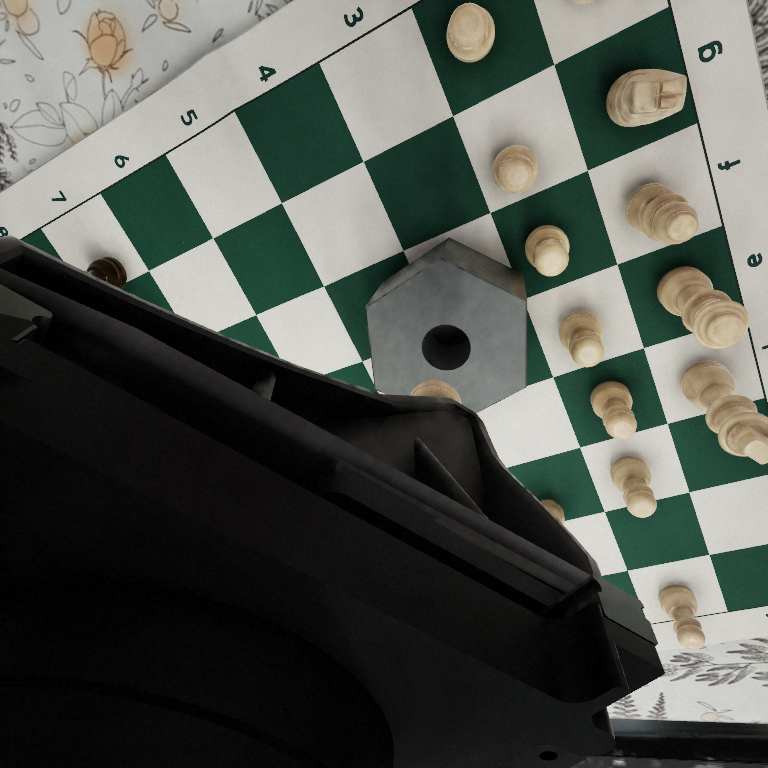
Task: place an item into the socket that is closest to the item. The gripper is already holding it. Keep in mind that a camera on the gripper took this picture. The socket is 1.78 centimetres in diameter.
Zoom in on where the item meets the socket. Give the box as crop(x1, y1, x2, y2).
crop(360, 320, 550, 510)
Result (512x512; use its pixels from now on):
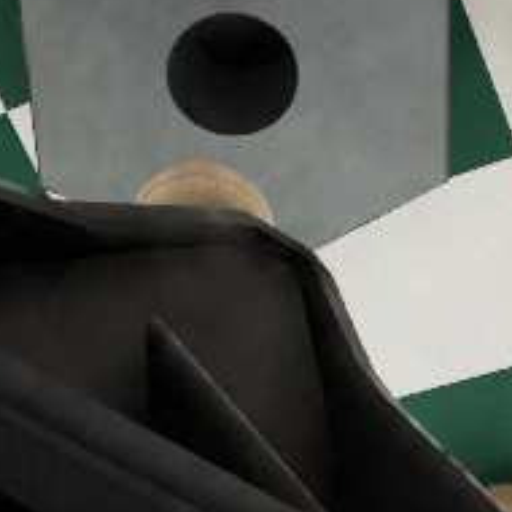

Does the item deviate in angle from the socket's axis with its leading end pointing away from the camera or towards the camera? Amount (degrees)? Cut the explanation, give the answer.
towards, 1 deg

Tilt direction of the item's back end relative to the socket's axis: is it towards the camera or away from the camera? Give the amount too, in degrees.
away, 1 deg

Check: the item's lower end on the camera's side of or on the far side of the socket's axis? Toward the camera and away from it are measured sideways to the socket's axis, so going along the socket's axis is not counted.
far side

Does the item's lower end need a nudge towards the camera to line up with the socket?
yes

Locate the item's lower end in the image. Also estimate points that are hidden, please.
(202, 224)

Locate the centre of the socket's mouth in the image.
(231, 75)

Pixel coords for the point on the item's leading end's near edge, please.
(216, 163)

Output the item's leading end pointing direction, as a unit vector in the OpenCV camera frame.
[0.19, -0.44, 0.88]

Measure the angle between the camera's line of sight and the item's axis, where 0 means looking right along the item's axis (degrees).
29 deg

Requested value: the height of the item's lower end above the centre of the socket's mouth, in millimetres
29.7 mm

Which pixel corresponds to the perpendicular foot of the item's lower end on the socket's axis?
(210, 167)

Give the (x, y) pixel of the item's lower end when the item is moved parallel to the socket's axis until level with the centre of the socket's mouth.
(224, 126)
